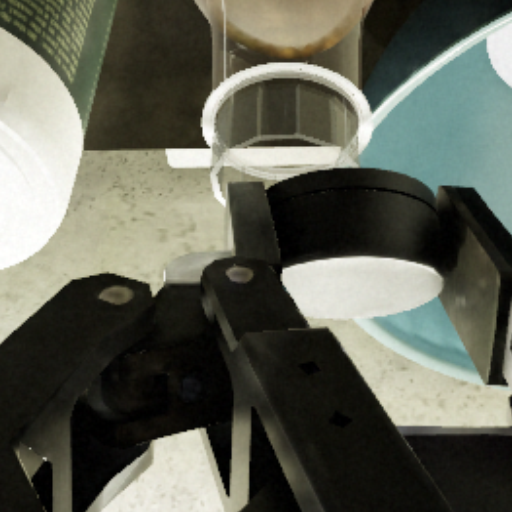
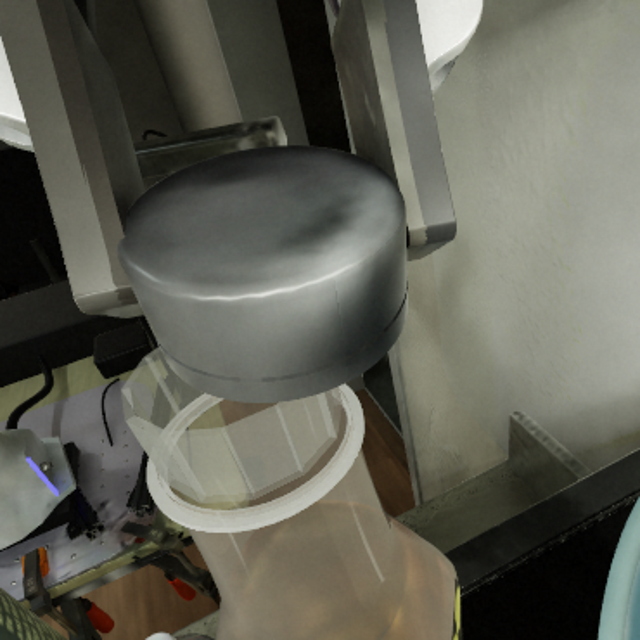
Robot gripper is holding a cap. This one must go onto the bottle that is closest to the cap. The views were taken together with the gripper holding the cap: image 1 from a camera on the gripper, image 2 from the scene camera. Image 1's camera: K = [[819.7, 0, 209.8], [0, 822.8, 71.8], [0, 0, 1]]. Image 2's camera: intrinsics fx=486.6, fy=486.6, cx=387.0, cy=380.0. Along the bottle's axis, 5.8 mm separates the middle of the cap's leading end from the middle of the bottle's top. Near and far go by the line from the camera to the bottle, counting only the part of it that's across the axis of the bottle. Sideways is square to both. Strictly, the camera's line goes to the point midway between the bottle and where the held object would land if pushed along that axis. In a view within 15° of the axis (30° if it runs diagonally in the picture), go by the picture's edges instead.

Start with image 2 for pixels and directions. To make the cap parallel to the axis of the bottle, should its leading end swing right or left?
right
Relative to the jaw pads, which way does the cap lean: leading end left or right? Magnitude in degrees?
0 degrees
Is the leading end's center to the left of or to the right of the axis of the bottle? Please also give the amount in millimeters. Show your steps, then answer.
Leading end at [287, 311], bottle at [225, 363]
Gap along the axis ≈ 5.8 mm
Pushed straight on, it lands at [296, 341]
Its miss has a component of 75.2 px right
Scale that way ≈ 6.28 px/mm
Offset = 75.2 / 6.28 = 12.0 mm
Final answer: right, 12.0 mm
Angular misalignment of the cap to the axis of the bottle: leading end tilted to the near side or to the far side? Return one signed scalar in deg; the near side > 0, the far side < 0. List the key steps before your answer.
If it were straight, the cap would be seen about 62° from end-on
It's seen about 51° from end-on
Its tail end leans 62 - 51 = 11° to the near side, so its leading end points to the far side
Final answer: -11
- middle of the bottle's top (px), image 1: [285, 183]
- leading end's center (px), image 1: [342, 207]
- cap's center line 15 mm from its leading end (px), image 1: [349, 276]
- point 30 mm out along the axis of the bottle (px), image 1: [284, 309]
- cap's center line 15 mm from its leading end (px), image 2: [269, 224]
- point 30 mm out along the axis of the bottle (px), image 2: [140, 170]
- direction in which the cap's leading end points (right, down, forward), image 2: [0.01, 0.67, 0.74]
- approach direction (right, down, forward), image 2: [0.14, 0.77, 0.62]
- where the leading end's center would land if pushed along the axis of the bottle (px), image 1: [340, 185]
